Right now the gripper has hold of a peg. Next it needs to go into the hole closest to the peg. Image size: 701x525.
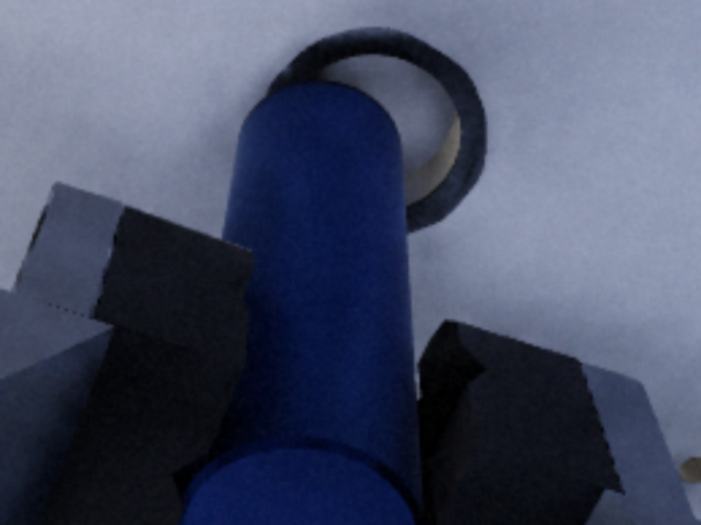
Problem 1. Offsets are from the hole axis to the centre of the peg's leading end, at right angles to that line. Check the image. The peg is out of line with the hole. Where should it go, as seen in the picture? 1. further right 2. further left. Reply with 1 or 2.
1
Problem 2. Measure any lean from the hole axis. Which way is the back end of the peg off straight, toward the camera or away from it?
Away from the camera, by 4°.
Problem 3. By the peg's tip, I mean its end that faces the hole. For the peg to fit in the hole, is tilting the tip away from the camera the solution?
Yes
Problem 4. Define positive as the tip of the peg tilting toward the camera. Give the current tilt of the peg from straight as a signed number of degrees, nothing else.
4
